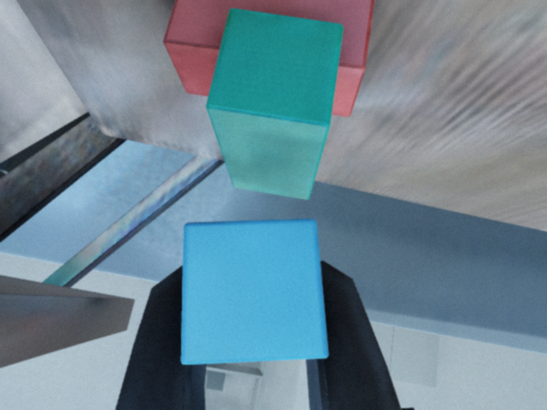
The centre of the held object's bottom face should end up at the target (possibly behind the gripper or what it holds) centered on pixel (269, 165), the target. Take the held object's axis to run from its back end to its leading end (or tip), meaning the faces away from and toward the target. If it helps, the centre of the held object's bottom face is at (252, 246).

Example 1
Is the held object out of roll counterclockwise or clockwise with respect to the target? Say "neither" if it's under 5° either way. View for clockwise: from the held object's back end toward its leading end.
neither
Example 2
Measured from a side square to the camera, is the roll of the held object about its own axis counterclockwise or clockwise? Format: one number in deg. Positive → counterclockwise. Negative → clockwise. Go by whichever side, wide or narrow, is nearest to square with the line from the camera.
1
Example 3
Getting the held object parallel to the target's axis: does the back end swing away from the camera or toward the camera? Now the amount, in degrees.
Away, 2°
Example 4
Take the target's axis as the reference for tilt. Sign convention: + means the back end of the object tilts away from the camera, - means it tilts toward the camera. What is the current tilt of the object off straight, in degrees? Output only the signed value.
-2
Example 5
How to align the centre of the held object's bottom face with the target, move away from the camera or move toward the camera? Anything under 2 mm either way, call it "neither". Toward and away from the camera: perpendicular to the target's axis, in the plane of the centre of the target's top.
neither
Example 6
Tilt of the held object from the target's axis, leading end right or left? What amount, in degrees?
Left, 12°
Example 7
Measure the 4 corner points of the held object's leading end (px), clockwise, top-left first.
(182, 221), (317, 216), (293, 261), (214, 264)
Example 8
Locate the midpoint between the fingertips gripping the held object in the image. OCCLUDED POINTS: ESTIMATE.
(254, 279)
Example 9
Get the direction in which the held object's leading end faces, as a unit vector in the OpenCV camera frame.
[-0.04, -0.95, 0.30]
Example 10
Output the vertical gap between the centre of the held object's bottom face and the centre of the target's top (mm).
25.5 mm
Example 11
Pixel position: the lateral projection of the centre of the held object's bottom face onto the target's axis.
(253, 246)
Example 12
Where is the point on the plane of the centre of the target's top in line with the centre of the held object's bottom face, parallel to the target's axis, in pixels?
(268, 164)
